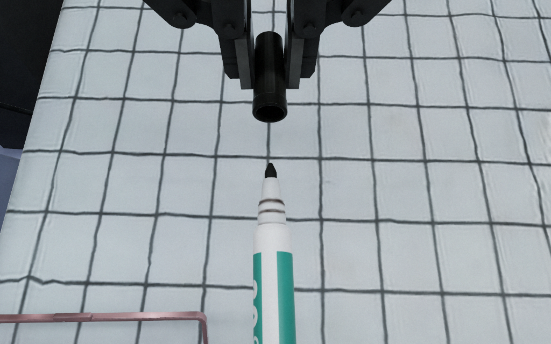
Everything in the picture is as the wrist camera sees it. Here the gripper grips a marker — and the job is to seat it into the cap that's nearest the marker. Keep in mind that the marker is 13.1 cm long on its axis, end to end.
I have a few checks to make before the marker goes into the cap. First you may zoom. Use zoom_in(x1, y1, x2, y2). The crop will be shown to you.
zoom_in(170, 100, 330, 260)
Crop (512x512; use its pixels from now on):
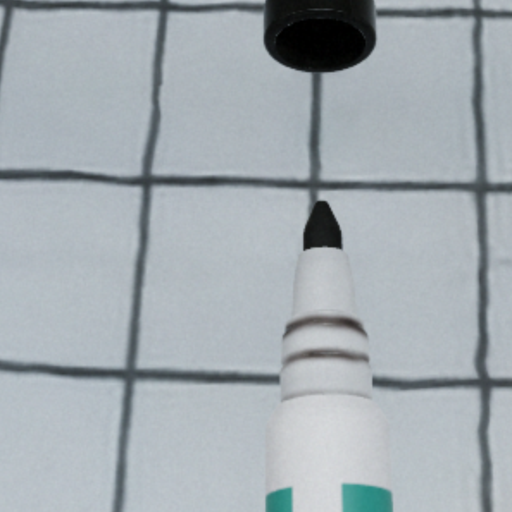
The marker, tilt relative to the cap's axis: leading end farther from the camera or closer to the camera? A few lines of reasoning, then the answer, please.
If it were straight, the marker would be seen about 62° from end-on
It's seen about 67° from end-on
Its rear end leans 67 - 62 = 5° farther from the camera, so its leading end points closer to the camera
So: closer
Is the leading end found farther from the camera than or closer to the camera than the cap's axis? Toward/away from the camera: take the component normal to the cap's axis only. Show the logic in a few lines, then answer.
Leading end at (321, 201), cap at (320, 44)
Gap along the axis ≈ 23.1 mm
Pushed straight in, it lands at (319, 60)
Its miss has a component of 15.4 px farther from the camera
Scale that way ≈ 3.86 px/mm
Offset = 15.4 / 3.86 = 4.0 mm
So: farther
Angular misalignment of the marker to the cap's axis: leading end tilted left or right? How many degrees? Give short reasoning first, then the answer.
Leading end at (321, 201)
30 mm back along its center line: (326, 413)
If it were straight, that would be at (324, 408)
The difference has a component of 2.6 px right
At about 7.76 px/mm, that's 2.6 / 7.76 = 0.3 mm
Its rear end leans asin(0.3 / 30) = 1° that way, so its leading end points left
So: 1° left
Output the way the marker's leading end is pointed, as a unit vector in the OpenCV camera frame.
[-0.03, -0.93, 0.37]
